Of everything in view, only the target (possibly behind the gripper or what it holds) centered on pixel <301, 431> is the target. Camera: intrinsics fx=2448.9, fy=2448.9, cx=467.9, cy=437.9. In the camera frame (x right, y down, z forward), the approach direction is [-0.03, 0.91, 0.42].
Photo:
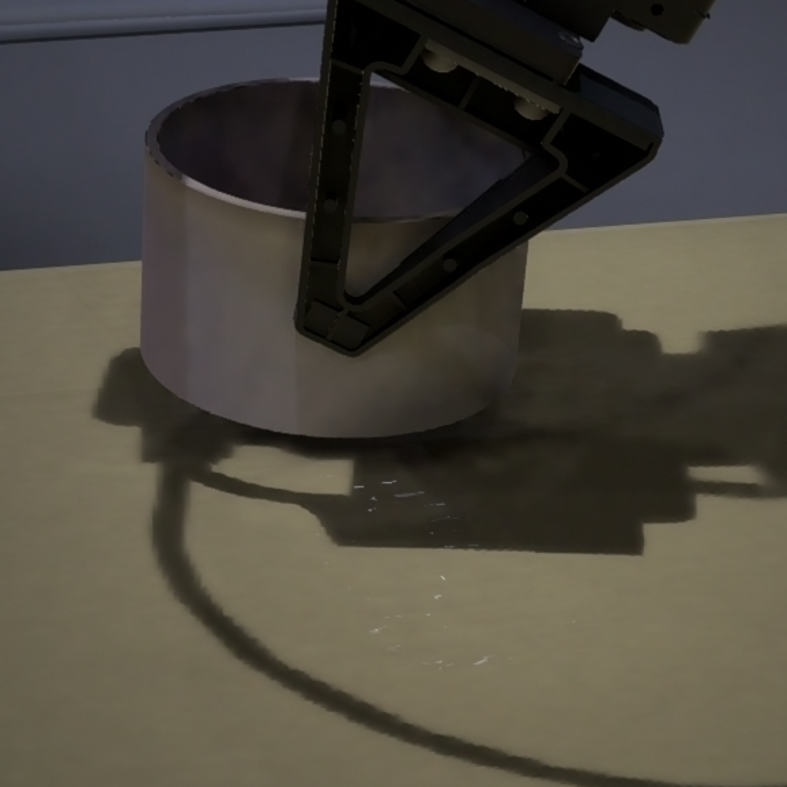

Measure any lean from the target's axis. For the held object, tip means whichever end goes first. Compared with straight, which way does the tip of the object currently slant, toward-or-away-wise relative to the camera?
Away from the camera
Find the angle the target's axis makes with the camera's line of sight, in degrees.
65
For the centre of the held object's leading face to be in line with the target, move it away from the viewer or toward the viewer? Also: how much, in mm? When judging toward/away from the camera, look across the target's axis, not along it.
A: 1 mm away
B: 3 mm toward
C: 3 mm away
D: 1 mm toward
B
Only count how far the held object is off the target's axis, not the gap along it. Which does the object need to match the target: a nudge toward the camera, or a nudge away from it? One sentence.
It needs a nudge toward the camera.
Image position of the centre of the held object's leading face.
(329, 350)
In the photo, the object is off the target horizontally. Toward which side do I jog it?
The left side
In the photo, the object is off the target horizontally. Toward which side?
The right side
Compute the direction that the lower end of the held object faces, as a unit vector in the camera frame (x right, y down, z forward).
[-0.08, 0.88, 0.46]
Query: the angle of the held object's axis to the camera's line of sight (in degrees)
64
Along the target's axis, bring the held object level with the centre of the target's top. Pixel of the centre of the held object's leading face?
(328, 426)
